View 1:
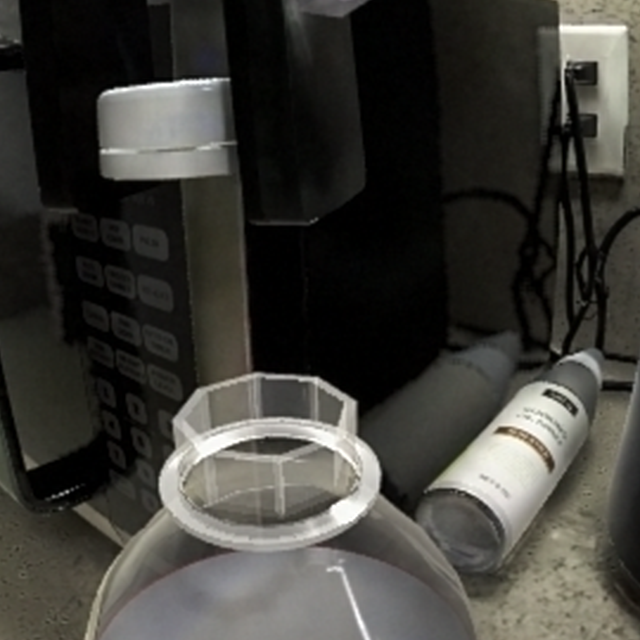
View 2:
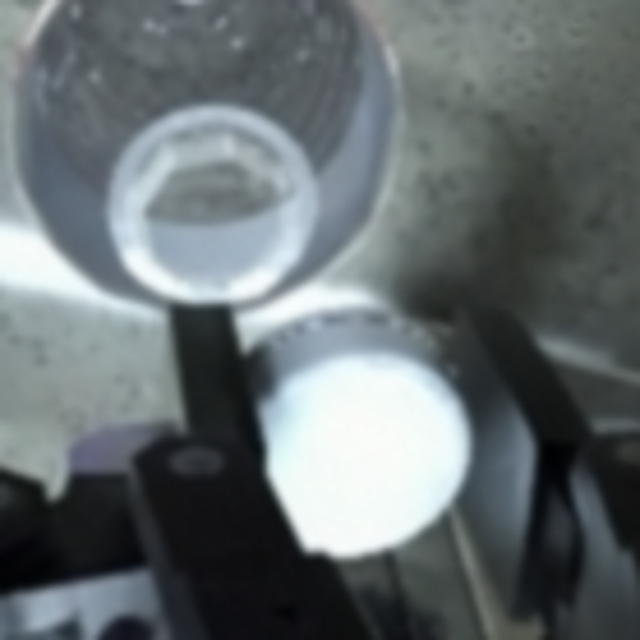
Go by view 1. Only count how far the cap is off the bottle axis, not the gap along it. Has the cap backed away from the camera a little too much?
Yes
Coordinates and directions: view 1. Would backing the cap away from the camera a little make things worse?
Yes
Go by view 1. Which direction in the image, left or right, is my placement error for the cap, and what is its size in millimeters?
Left, 5.7 mm
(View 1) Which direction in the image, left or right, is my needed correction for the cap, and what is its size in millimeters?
Right, 5.7 mm
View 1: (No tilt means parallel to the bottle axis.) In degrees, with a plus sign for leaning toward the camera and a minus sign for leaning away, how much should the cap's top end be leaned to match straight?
+4°
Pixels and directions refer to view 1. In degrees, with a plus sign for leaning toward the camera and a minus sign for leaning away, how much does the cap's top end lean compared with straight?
-4°
